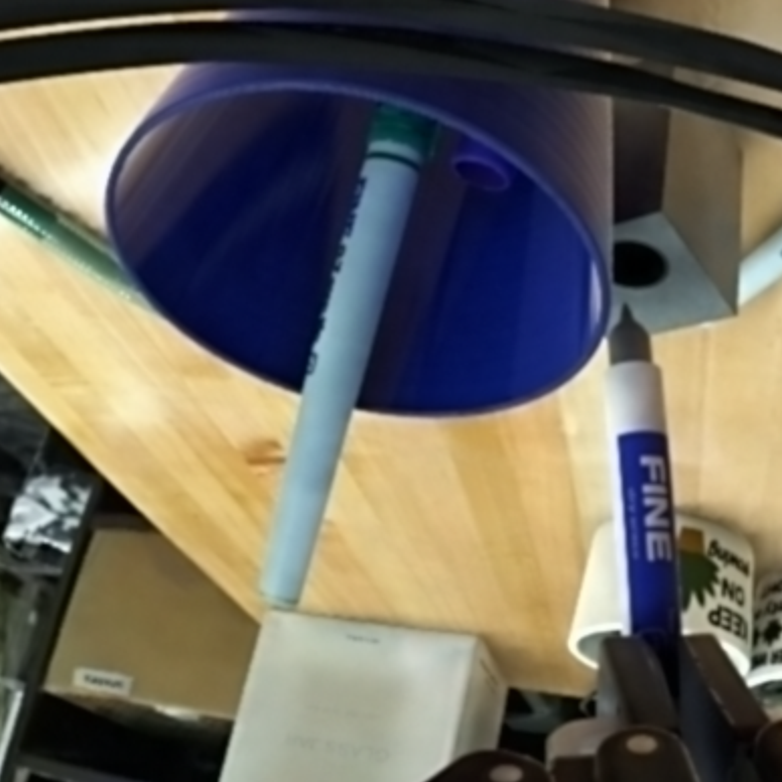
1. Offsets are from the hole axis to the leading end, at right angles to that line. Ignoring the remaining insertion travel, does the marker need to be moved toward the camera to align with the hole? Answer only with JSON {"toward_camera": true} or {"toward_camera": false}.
{"toward_camera": false}
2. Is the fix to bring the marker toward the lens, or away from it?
Away from the lens, 1.1 mm.
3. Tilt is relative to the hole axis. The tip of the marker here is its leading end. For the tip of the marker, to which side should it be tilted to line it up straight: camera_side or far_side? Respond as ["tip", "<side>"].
["tip", "far_side"]
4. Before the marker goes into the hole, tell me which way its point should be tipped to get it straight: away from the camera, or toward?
Away
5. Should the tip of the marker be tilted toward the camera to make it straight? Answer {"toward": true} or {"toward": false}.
{"toward": false}
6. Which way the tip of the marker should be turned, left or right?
It should be turned to the right.
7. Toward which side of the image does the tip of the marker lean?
Left
